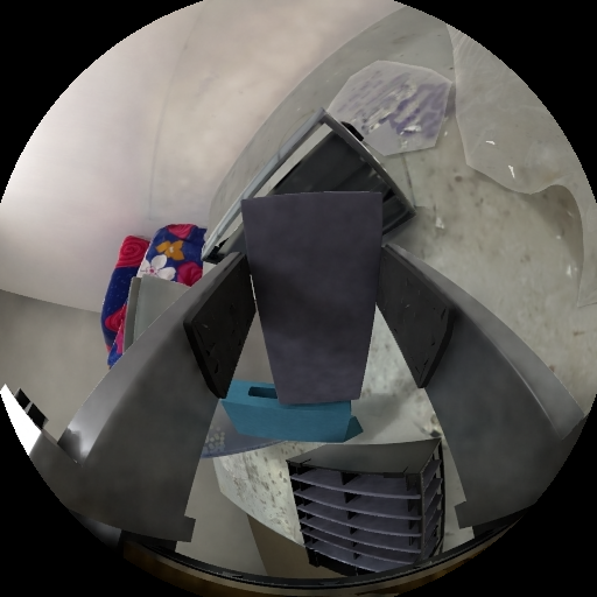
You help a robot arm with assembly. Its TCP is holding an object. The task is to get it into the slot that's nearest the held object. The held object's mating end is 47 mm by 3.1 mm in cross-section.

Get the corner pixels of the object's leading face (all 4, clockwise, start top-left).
[279, 401], [358, 396], [359, 399], [279, 404]

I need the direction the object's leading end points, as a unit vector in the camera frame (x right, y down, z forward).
[0.07, 0.87, 0.49]

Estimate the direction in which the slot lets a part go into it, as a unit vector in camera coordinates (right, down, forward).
[0.05, 0.88, 0.48]

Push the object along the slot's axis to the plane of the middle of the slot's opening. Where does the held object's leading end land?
[319, 404]

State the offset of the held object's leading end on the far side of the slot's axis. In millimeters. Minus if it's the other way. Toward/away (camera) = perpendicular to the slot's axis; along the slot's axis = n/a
-9

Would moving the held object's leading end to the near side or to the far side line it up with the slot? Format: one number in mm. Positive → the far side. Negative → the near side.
+9

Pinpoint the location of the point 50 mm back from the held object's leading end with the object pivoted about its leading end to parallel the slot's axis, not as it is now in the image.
[320, 335]

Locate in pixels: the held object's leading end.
[319, 401]

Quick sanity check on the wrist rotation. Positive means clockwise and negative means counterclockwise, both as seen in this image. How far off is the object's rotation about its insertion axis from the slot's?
-6°

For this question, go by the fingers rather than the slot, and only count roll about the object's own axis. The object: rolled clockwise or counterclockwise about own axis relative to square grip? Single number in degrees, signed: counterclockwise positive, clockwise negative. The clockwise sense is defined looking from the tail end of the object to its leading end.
+1

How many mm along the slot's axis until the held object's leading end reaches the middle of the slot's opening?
3 mm

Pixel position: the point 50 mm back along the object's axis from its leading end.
[318, 336]
